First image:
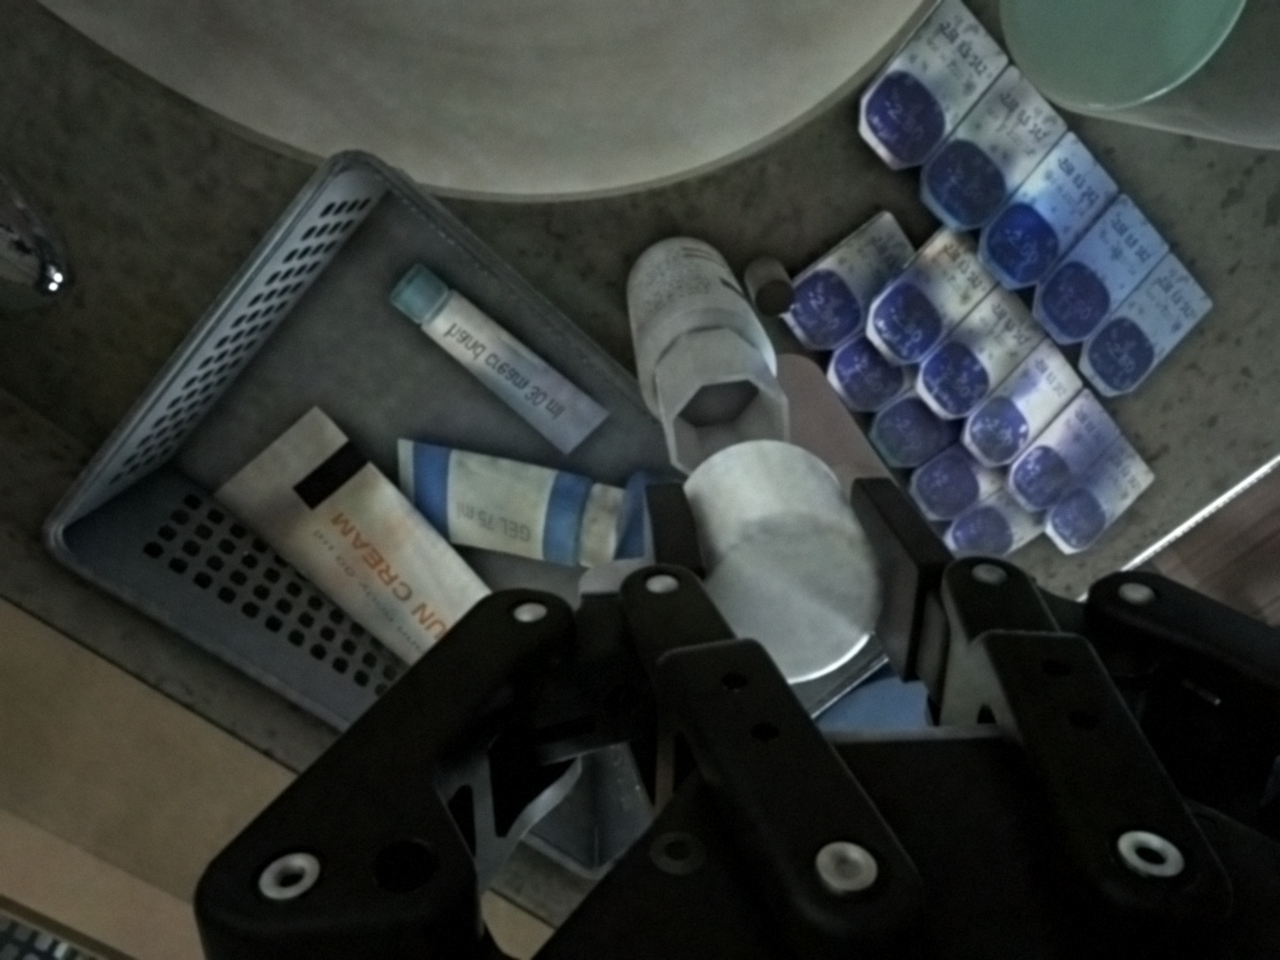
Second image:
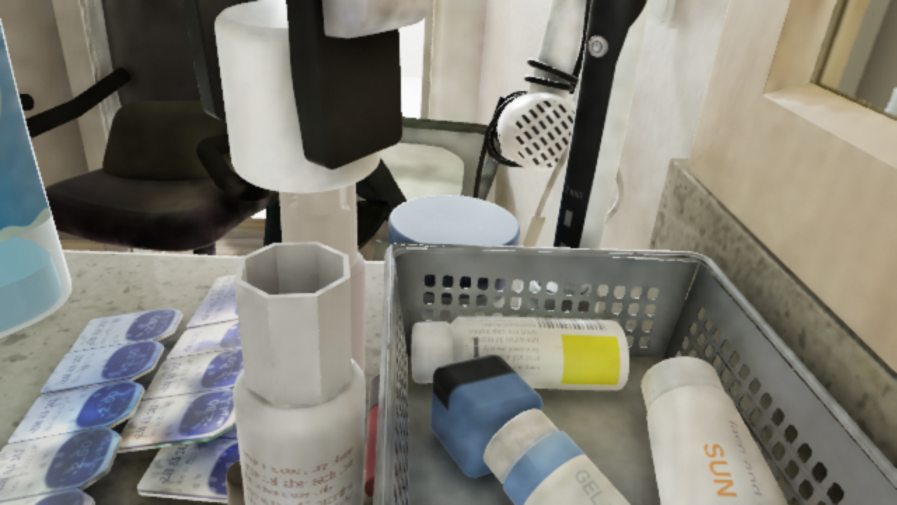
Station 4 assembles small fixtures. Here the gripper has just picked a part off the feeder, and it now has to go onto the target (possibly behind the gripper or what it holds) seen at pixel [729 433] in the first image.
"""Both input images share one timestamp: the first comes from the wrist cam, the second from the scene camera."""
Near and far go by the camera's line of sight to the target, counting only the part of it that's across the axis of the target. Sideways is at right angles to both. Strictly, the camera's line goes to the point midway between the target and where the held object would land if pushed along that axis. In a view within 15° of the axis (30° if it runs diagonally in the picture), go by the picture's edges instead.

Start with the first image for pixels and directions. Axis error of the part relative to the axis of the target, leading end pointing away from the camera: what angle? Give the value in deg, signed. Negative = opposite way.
4

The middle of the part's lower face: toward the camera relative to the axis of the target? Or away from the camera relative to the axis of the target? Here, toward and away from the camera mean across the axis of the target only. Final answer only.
Away

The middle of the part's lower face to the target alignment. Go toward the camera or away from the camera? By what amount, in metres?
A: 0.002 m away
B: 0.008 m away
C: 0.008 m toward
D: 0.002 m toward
C
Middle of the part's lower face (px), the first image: (757, 517)
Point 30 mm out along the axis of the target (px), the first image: (752, 497)
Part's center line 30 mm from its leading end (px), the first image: (785, 592)
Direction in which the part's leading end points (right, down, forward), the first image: [-0.04, -0.39, 0.92]
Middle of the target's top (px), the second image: (293, 267)
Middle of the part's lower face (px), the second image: (308, 163)
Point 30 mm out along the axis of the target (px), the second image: (287, 151)
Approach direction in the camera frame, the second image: [-0.06, 0.88, 0.47]
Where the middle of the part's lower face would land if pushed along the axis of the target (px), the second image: (312, 254)
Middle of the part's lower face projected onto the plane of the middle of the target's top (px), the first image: (738, 463)
